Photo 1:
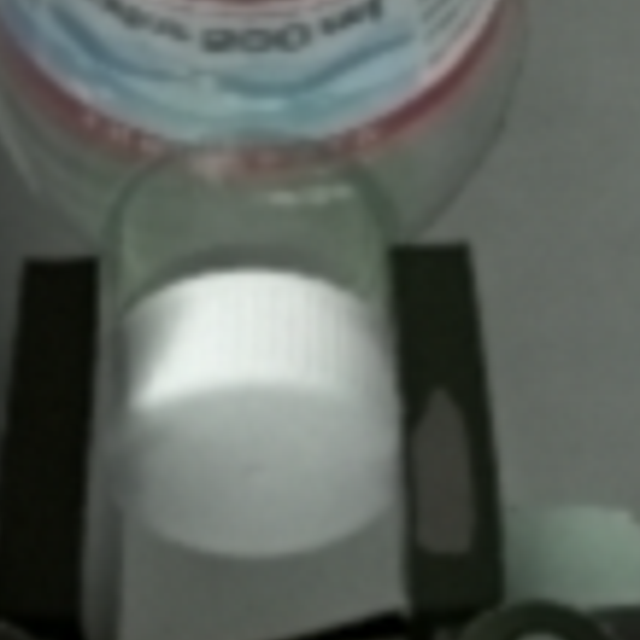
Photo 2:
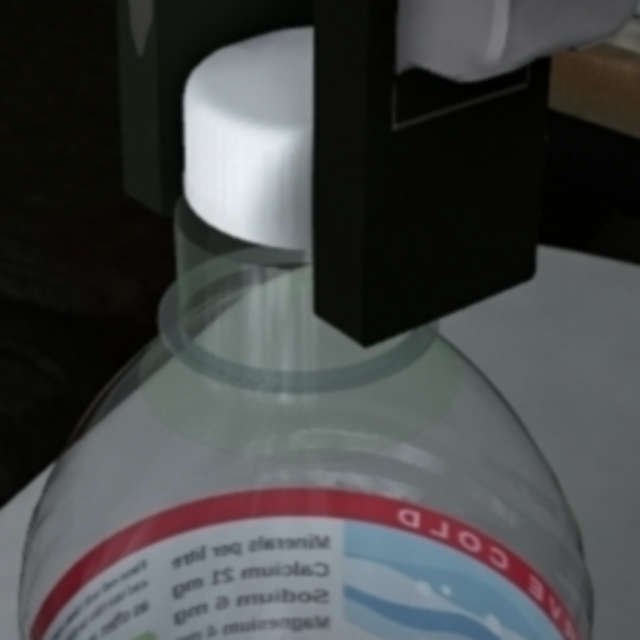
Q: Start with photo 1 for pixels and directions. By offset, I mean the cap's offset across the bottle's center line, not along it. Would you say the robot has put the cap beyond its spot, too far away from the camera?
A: Yes
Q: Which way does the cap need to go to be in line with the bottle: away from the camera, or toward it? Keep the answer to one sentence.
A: It needs to go toward the camera.
